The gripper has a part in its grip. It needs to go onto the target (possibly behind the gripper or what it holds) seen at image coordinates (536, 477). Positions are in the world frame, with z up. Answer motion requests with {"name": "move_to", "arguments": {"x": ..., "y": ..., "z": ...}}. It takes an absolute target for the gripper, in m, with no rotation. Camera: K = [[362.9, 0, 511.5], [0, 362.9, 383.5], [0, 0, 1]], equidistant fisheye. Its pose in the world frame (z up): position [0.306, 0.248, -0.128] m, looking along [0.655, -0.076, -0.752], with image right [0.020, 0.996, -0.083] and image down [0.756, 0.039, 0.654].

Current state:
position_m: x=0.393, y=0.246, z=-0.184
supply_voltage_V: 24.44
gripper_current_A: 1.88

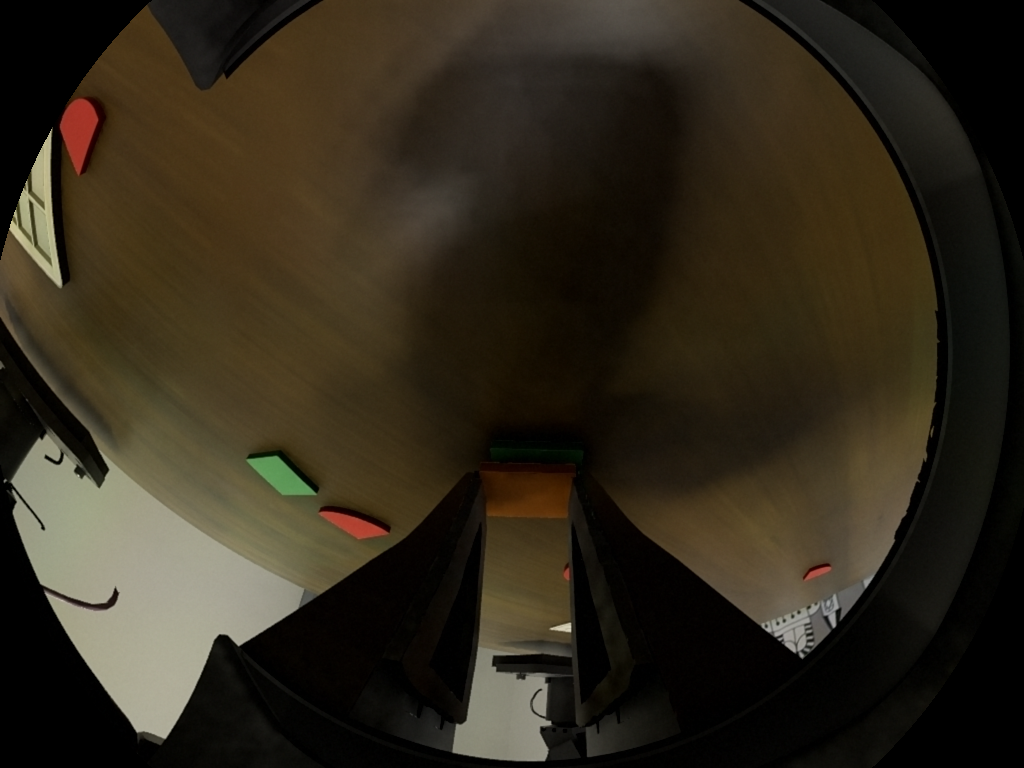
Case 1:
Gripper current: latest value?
1.88 A
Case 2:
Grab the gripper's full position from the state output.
x=0.393, y=0.246, z=-0.184
